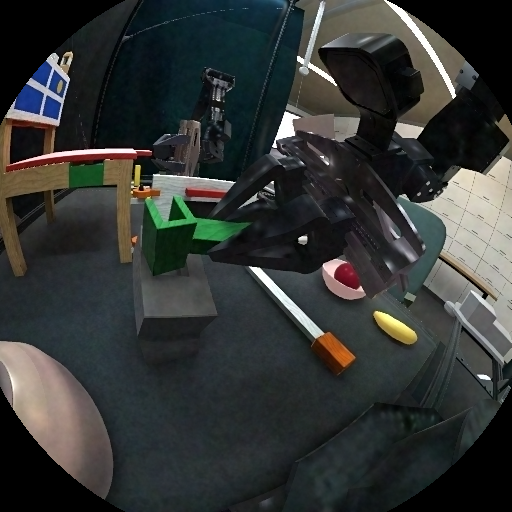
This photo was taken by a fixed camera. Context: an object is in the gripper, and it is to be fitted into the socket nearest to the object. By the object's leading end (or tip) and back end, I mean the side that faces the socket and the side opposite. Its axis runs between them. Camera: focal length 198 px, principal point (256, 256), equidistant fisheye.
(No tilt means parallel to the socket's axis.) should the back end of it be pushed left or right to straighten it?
right
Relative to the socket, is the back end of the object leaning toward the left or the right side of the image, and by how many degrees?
Toward the left side, 10 degrees
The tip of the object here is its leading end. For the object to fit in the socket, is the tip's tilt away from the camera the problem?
Yes
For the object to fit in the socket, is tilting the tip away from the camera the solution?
No
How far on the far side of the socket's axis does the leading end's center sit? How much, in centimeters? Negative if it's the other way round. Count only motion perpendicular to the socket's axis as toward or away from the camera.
-0.64
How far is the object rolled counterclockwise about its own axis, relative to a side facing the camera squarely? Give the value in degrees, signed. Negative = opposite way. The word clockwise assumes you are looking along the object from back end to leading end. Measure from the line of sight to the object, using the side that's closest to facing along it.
27
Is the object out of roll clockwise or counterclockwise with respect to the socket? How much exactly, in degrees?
16° counterclockwise
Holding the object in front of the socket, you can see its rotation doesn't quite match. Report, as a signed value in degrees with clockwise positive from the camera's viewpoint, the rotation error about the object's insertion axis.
-16 degrees
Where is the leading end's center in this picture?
(161, 256)
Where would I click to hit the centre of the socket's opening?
(168, 255)
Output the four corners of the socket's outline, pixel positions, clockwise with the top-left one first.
(148, 236), (182, 241), (189, 276), (150, 273)
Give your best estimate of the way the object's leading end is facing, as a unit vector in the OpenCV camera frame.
[-0.42, 0.64, 0.64]
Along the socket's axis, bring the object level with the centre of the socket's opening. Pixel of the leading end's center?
(160, 259)
